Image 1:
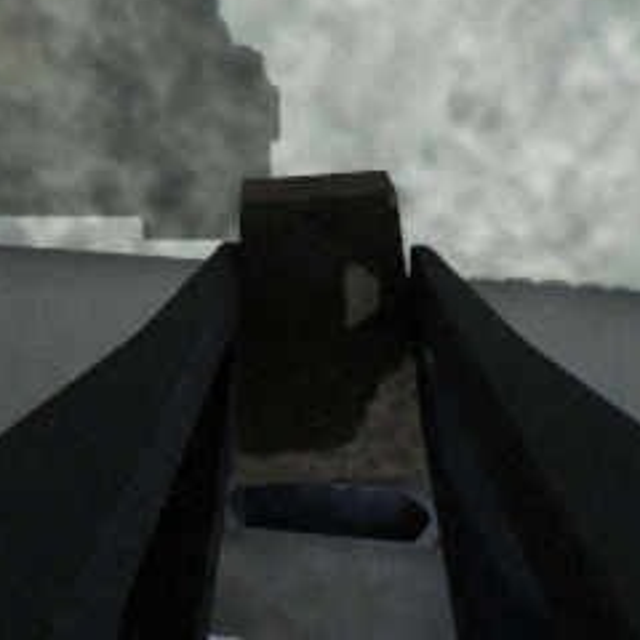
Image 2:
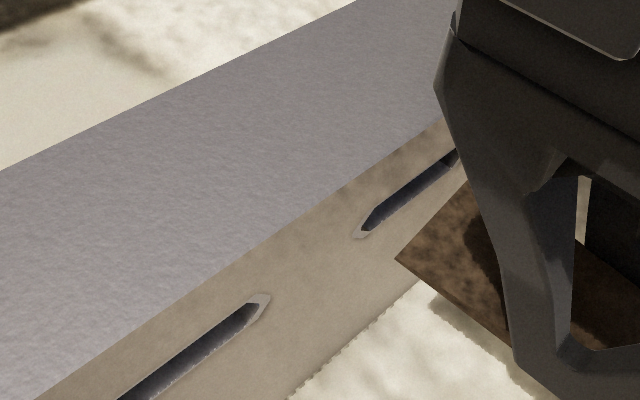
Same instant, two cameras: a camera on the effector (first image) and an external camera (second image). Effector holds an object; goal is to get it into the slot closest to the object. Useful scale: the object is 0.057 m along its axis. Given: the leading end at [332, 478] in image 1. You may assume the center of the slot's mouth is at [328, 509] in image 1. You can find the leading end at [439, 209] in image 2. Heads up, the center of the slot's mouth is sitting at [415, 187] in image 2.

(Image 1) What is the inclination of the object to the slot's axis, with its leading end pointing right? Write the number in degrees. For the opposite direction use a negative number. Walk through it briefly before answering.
Leading end at [332, 478]
50 mm back along its center line: [320, 221]
If it were straight, that would be at [352, 255]
The difference has a component of 35.7 px left
At about 6.5 px/mm, that's 35.7 / 6.5 = 5.5 mm
Its back end leans asin(5.5 / 50) = 6° that way, so its leading end points right
So: 6
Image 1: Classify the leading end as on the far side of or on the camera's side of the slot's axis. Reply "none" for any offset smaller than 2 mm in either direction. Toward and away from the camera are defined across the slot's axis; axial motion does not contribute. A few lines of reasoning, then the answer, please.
Image 1: leading end at [332, 478], slot at [328, 509]
Image 2: leading end at [439, 209], slot at [415, 187]
Let g be the gap along the axis, d the offset away from image 1's camera, and s the offset to the right in image 1
s ≈ 0.3 mm
In image 1 it looks 4.5 mm out along the axis: 0.51 g + 0.86 d = 4.5
In image 2 it looks 7.2 mm out along the axis: 0.94 g + 0.23 d - 0.24 s = 7.2
Solving: g = 7.6 mm, d = 0.8 mm
So: none
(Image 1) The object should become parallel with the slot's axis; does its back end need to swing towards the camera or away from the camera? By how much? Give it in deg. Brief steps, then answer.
If it were straight, the object would be seen about 33° from end-on
It's seen about 42° from end-on
Its back end leans 42 - 33 = 9° away from the camera, so its leading end points towards the camera
So: Towards, 9°
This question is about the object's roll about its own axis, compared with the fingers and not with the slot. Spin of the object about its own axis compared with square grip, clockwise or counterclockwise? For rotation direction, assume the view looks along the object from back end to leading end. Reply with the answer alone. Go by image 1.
Counterclockwise
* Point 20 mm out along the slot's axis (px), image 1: [334, 433]
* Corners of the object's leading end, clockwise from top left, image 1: [237, 480], [427, 469], [428, 475], [237, 486]
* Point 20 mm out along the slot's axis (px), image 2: [485, 239]
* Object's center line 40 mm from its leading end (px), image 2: [589, 329]
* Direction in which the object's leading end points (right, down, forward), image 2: [-0.74, -0.62, 0.26]
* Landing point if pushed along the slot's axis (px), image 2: [413, 190]
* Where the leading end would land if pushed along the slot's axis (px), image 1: [330, 505]
